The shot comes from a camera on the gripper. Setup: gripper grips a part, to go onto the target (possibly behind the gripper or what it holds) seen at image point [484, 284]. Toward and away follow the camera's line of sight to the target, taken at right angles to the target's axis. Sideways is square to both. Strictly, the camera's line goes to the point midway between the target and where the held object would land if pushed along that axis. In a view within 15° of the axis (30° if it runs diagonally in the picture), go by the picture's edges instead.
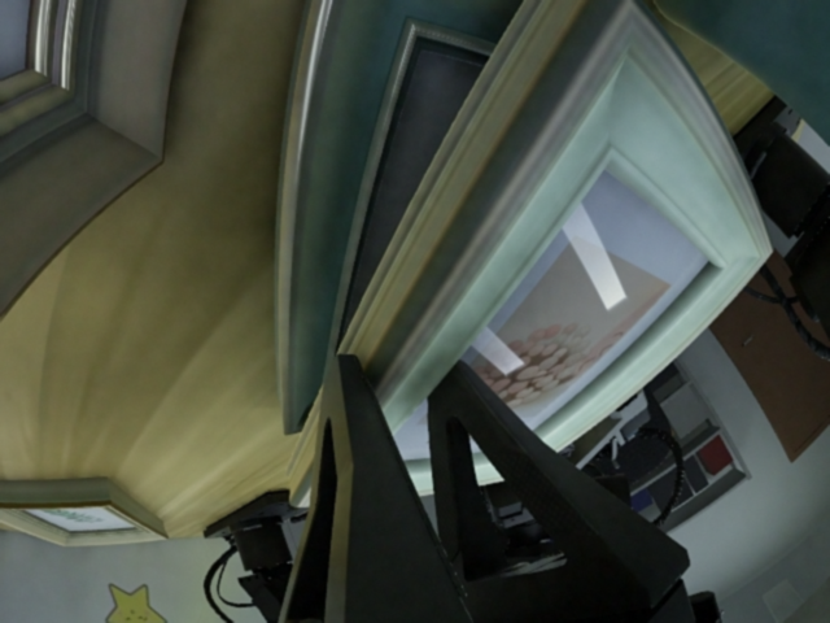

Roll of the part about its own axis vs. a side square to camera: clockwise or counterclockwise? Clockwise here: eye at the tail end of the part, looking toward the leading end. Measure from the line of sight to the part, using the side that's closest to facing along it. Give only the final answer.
Counterclockwise
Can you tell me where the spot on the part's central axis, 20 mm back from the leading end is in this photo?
[551, 401]
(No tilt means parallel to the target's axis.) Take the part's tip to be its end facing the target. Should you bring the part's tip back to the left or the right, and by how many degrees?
The left, 3.9°
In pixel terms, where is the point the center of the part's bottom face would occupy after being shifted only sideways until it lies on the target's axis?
[523, 342]
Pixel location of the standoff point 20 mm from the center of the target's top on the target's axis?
[514, 328]
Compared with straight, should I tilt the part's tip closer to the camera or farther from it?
Closer to the camera.
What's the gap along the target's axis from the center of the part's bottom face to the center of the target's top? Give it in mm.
26.2 mm
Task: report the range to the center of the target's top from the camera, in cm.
13.1 cm
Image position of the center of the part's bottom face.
[528, 356]
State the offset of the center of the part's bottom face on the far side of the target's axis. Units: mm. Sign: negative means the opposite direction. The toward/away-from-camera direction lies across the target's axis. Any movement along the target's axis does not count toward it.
+17.5
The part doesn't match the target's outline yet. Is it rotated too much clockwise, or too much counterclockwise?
It's rotated too much clockwise.
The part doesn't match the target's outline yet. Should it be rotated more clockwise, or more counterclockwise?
It should be rotated more counterclockwise.
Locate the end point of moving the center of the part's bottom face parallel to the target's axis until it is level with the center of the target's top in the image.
[493, 304]
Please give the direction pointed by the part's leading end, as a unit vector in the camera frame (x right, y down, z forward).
[-0.26, -0.72, 0.65]
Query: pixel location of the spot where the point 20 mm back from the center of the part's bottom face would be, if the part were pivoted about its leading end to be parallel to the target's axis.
[556, 401]
